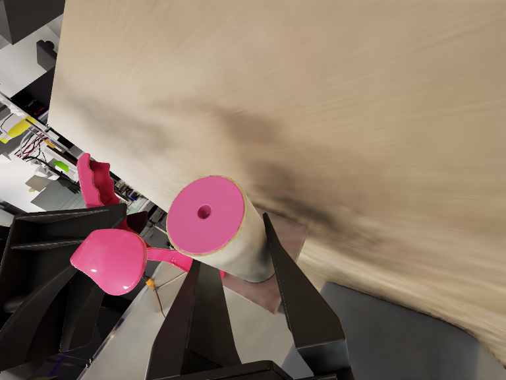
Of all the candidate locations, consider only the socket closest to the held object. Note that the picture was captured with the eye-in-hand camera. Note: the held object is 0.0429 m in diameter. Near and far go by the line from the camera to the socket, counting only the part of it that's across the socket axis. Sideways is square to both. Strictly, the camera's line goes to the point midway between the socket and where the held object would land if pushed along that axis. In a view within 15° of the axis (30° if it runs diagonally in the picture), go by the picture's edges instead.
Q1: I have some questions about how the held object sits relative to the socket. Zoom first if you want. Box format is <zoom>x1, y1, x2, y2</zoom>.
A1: <zoom>180, 180, 320, 320</zoom>
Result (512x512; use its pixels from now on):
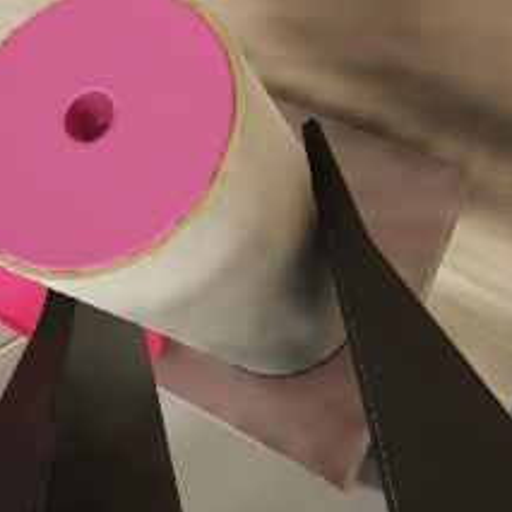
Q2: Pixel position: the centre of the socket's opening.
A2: (278, 285)
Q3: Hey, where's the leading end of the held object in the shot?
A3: (278, 277)
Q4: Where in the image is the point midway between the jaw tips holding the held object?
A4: (211, 168)
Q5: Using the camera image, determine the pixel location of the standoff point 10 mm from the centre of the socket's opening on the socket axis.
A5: (272, 275)
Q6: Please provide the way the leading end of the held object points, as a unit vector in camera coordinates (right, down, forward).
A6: [0.27, 0.46, 0.85]
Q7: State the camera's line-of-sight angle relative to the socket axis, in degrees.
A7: 16°
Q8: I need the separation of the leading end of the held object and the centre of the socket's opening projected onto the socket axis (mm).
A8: 24.2 mm
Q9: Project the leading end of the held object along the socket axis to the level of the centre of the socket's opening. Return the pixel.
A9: (292, 300)
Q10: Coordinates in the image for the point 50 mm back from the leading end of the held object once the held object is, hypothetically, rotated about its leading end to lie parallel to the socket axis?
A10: (238, 209)
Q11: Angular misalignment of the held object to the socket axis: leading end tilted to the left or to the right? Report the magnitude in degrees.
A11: Right, 6°
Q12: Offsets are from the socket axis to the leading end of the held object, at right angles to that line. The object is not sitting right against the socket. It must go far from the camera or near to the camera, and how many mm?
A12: Far from the camera, by 5.1 mm.
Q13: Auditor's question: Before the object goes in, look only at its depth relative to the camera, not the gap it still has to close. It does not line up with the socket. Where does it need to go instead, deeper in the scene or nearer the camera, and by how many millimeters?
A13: Deeper in the scene, 5.1 mm
